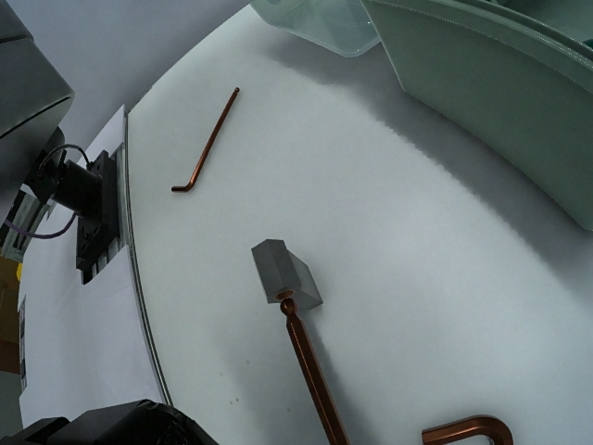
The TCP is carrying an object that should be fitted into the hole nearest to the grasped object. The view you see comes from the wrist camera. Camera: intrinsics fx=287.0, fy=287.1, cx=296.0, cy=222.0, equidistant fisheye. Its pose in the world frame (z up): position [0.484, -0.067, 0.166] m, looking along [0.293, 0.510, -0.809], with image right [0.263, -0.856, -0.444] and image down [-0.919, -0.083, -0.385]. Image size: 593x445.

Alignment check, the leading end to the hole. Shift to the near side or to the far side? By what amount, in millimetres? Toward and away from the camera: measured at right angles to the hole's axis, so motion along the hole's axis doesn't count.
0.2 mm to the far side
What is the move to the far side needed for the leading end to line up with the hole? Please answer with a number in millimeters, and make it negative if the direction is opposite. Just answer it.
0.2
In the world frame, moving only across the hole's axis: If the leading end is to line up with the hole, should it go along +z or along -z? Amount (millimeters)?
0.1 mm -z
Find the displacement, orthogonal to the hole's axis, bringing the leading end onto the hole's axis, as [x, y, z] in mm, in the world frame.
[-0.2, 0.2, -0.1]
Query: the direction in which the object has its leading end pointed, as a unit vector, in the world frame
[0.79, 0.61, 0.01]
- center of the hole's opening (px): x=284, y=295
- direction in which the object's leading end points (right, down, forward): [-0.32, -0.78, 0.53]
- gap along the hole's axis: 2.6 mm
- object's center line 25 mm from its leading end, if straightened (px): x=304, y=346
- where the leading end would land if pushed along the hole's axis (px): x=284, y=294
